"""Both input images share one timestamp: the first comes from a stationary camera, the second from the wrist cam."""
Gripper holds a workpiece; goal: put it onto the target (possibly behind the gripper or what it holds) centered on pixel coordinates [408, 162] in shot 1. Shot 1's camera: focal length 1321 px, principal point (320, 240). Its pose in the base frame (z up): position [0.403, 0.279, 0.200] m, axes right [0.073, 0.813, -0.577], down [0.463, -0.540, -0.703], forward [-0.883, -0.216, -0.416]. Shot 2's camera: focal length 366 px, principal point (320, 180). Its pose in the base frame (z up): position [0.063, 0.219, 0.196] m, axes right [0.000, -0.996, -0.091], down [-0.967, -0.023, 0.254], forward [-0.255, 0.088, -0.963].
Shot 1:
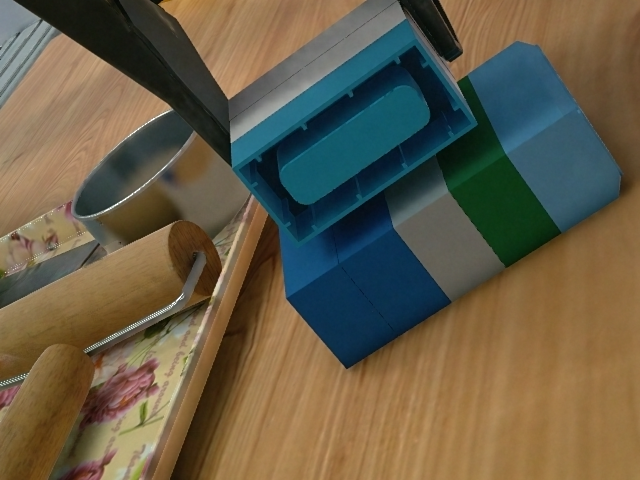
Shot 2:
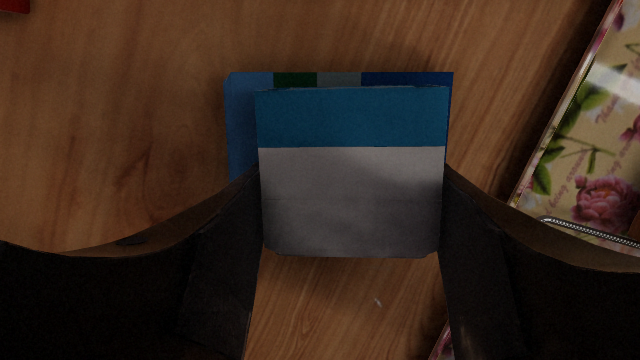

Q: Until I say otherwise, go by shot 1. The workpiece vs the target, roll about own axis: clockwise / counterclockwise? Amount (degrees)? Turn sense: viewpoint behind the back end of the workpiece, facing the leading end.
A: Counterclockwise, 1 degree
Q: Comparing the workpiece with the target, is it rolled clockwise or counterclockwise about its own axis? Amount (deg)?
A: Counterclockwise, 1 degree
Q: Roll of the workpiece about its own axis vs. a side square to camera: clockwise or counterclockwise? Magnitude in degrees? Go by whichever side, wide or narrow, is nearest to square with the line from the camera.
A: Clockwise, 8 degrees
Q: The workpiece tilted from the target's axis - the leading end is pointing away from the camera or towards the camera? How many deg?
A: Towards, 1 degree
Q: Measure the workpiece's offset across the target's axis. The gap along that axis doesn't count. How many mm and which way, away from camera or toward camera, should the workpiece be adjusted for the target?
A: 4 mm toward the camera.
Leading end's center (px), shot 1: (374, 149)
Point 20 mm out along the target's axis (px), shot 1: (371, 114)
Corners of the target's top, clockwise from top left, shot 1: (275, 203), (520, 36), (569, 112), (284, 299)
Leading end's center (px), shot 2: (350, 157)
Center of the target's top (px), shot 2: (336, 145)
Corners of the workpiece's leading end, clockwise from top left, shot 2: (272, 87), (430, 84), (422, 222), (280, 220)
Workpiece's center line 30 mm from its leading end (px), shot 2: (349, 175)
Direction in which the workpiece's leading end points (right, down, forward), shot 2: [0.09, -0.28, 0.96]
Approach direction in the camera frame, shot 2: [0.09, -0.25, 0.96]
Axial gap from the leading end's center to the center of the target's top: 0.008 m
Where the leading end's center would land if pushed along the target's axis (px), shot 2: (350, 153)
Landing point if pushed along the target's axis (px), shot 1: (389, 168)
